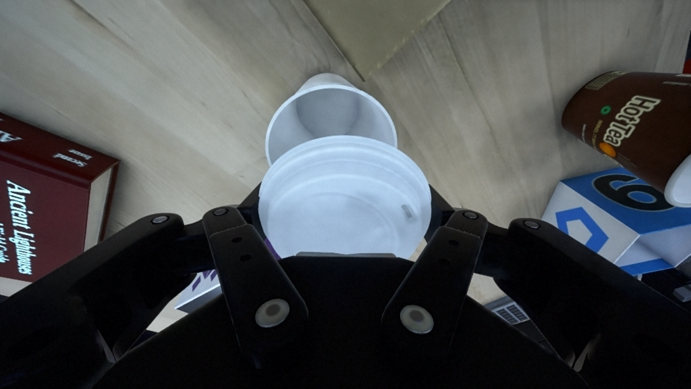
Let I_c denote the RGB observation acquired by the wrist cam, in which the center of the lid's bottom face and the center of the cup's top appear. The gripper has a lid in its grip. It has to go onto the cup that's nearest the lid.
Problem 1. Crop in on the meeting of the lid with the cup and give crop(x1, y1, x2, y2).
crop(150, 50, 440, 340)
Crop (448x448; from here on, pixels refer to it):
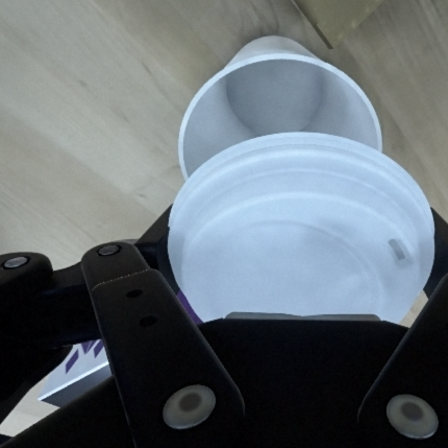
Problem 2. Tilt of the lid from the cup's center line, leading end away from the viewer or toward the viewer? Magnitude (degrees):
away, 1°
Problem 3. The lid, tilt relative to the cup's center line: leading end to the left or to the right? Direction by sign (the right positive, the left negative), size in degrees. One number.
+6
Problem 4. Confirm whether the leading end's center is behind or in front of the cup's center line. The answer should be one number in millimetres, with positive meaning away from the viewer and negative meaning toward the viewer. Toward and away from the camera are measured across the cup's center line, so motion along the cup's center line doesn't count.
+14
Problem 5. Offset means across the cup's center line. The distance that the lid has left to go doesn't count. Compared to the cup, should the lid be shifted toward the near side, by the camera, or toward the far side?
Toward the near side, 14 mm.
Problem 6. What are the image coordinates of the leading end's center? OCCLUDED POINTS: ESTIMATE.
(301, 255)
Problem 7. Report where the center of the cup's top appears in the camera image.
(283, 162)
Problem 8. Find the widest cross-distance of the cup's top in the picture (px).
204 px
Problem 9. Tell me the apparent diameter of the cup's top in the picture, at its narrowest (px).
185 px
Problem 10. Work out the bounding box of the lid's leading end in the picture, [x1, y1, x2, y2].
[168, 132, 434, 333]
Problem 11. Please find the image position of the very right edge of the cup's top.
(382, 151)
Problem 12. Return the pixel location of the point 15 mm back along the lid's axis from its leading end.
(300, 291)
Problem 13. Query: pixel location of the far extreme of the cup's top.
(292, 238)
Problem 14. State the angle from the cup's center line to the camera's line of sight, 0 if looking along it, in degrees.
28°
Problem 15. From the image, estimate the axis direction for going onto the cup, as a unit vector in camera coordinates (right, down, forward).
[-0.09, -0.61, 0.79]
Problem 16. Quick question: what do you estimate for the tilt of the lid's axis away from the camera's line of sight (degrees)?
43°
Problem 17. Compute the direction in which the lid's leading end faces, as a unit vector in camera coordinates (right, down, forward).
[0.01, -0.61, 0.79]
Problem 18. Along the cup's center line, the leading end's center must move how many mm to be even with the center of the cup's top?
38 mm
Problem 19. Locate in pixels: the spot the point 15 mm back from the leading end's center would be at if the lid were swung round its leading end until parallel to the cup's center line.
(305, 292)
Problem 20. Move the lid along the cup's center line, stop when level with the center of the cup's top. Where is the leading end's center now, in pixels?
(292, 192)
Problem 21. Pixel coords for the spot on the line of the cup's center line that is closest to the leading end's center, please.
(289, 223)
